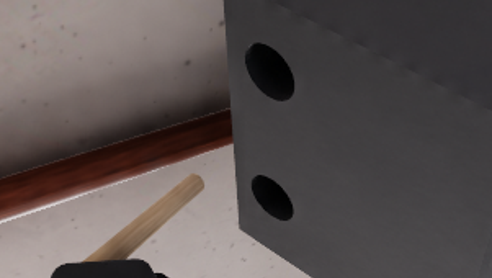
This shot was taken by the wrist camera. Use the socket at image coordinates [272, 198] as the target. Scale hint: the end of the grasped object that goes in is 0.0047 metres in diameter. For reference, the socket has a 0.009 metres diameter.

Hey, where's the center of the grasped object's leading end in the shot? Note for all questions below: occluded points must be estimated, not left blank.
(199, 179)
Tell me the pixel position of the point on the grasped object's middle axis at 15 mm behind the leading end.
(132, 236)
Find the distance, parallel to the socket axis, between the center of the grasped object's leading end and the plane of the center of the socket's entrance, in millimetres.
5 mm
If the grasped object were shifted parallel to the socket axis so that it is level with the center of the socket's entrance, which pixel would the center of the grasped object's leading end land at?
(218, 163)
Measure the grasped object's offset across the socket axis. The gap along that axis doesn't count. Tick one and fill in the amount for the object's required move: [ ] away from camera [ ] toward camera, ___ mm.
Toward camera, 6 mm
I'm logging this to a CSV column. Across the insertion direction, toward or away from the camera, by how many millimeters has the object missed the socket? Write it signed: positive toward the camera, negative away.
-6
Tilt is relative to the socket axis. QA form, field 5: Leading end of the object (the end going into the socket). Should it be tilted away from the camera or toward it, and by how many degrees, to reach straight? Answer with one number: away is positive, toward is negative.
8°
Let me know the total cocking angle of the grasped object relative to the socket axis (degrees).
8°
